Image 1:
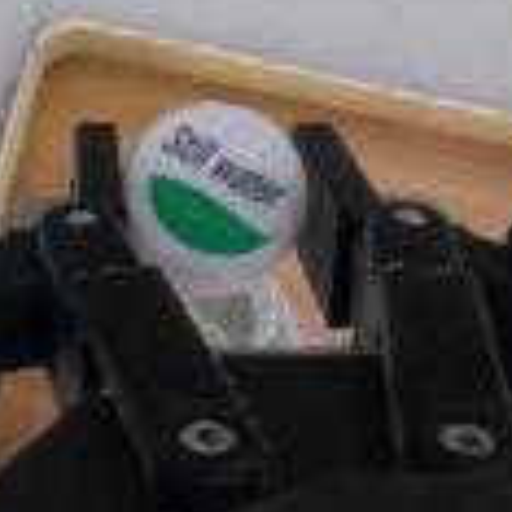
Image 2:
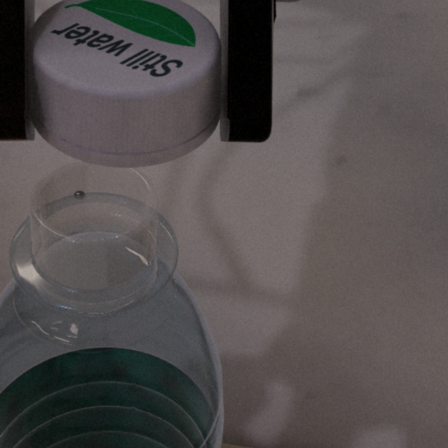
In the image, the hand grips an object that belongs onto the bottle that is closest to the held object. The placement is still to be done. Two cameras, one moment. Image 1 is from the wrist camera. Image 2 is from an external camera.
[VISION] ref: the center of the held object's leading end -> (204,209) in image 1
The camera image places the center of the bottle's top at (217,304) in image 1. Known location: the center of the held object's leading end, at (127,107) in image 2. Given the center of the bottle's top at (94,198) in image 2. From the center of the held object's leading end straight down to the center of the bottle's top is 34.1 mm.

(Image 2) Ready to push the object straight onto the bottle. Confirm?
No. Move the object 0.006 m left and 0.011 m to the far side. Then push it straight on.
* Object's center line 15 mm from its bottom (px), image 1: (216,188)
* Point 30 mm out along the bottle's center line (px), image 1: (238,273)
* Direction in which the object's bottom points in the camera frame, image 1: [0.02, 0.27, 0.96]
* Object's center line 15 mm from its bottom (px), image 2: (126,38)
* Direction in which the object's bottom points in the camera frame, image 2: [-0.17, 0.74, 0.65]
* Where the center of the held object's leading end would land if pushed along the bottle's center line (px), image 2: (125,237)
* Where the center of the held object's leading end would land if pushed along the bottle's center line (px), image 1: (185,253)
